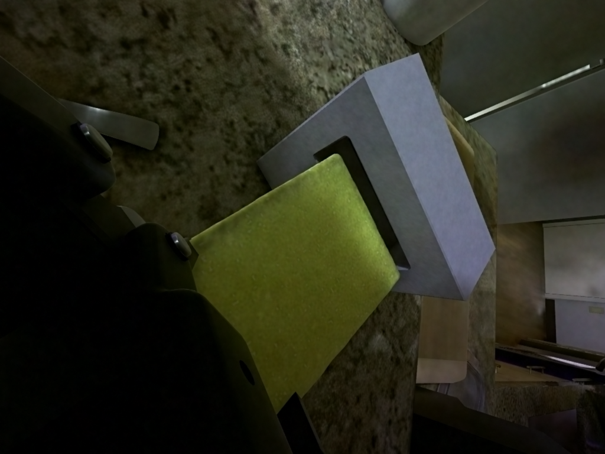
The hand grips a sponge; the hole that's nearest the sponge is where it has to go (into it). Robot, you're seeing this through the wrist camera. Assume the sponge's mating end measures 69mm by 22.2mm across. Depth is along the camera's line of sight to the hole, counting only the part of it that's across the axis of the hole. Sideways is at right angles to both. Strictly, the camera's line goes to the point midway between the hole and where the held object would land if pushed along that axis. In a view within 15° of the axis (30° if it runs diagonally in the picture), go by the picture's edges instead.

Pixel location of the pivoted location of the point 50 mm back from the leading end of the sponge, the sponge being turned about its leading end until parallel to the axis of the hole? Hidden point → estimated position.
(286, 280)

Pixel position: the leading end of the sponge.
(357, 219)

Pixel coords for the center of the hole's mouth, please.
(361, 210)

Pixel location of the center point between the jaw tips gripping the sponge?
(222, 329)

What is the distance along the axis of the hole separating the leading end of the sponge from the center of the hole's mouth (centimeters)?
0.6 cm

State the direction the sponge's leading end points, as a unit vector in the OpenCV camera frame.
[0.69, -0.52, 0.51]

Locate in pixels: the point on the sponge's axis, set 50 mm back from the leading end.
(286, 281)

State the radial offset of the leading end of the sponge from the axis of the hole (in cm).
0.2 cm
